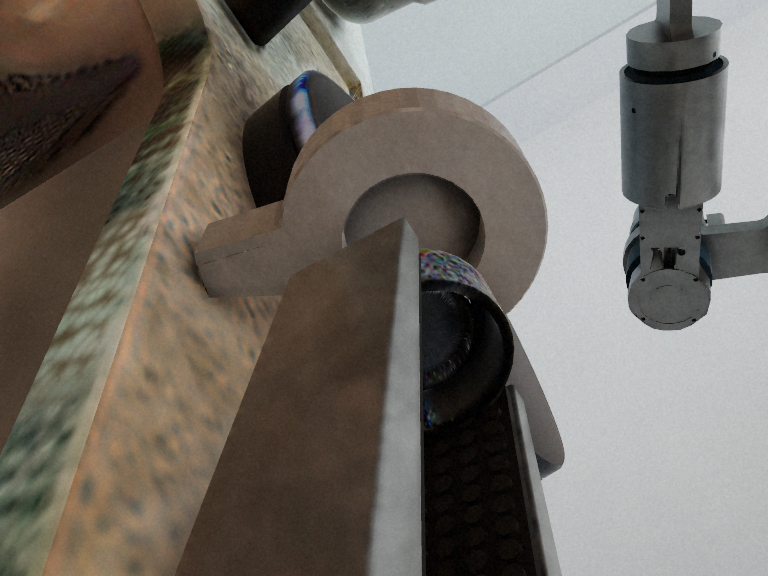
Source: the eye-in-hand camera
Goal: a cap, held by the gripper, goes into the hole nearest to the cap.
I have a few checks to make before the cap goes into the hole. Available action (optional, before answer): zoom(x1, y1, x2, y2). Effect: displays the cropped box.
zoom(240, 120, 550, 430)
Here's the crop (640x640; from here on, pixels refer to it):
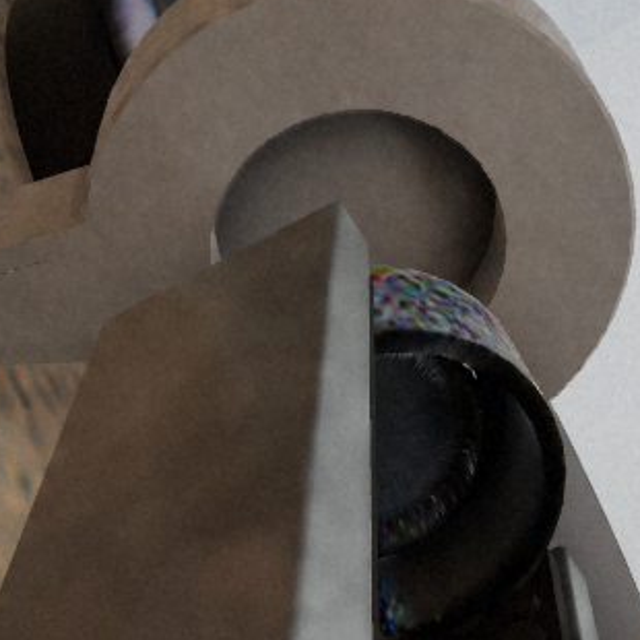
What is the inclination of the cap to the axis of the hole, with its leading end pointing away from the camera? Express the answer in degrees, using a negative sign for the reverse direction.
3
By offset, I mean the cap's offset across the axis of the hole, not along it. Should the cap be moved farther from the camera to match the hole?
No
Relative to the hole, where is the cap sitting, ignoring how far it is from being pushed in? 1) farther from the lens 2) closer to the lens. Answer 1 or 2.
1
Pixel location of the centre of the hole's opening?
[358, 251]
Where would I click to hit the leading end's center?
[358, 418]
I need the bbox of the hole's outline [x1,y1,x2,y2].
[211, 109, 506, 380]
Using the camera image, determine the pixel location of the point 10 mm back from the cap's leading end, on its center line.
[380, 478]
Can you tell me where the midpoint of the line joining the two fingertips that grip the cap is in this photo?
[355, 476]
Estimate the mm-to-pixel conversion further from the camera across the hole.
8.7
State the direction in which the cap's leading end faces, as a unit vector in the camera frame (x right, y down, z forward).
[-0.13, -0.43, 0.89]
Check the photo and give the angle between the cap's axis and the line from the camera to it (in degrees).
30°
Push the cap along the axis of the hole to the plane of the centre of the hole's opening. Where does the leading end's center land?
[343, 267]
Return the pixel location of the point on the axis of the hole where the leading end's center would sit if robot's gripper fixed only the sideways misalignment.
[377, 401]
